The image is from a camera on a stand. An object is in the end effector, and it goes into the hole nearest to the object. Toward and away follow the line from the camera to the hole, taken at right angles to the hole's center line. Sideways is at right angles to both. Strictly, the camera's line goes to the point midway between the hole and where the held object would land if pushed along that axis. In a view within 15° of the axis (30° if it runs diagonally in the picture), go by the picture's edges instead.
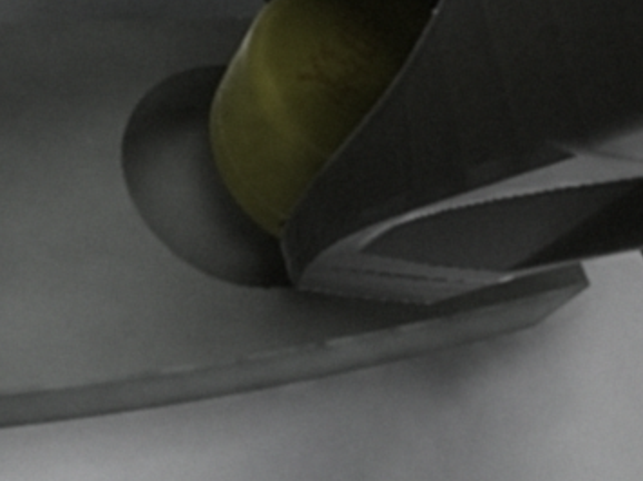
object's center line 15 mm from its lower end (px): (373, 79)
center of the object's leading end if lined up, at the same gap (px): (267, 139)
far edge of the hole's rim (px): (303, 89)
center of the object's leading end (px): (326, 145)

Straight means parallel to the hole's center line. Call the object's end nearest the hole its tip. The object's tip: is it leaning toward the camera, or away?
away
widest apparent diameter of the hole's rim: 260 px
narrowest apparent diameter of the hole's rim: 208 px
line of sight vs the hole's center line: 37.8°
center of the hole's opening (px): (250, 168)
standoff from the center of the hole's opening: 6.7 mm
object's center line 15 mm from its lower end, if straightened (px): (375, 73)
